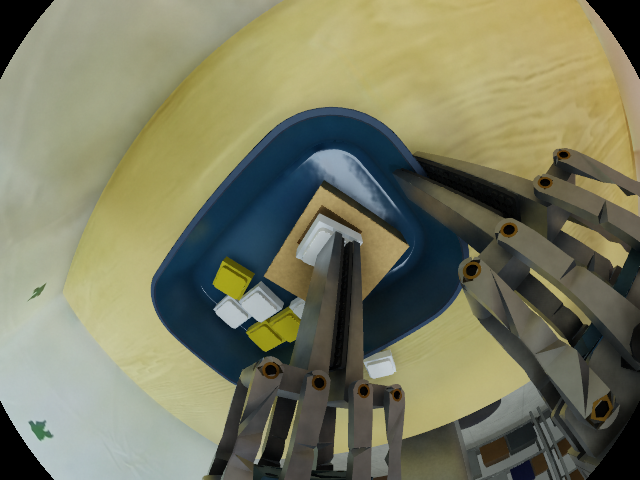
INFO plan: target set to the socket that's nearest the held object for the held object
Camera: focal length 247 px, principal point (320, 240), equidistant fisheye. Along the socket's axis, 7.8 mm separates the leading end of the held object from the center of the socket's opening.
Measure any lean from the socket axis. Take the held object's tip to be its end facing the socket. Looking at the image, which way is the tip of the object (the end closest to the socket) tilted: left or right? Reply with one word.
left
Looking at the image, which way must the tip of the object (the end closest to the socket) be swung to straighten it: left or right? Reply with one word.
right
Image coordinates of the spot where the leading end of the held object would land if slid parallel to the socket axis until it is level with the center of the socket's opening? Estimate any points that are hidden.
(329, 237)
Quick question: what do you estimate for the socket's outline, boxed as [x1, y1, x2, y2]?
[296, 204, 362, 266]
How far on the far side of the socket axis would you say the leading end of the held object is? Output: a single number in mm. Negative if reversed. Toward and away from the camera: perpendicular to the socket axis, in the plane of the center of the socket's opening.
0
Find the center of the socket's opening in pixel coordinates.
(329, 237)
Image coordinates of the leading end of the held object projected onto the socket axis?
(328, 241)
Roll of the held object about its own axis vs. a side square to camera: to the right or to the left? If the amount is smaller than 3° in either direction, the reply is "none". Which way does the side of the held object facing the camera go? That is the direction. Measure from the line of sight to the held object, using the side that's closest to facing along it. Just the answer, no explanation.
Right
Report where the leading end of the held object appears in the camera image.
(328, 241)
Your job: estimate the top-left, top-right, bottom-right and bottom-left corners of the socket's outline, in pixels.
(321, 204), (362, 231), (335, 266), (296, 242)
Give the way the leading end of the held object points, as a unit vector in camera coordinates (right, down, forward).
[0.01, -0.57, 0.82]
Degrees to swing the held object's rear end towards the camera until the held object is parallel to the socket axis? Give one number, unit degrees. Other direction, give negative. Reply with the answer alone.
12.2
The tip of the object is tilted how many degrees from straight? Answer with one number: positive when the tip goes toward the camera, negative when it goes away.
+12.2°
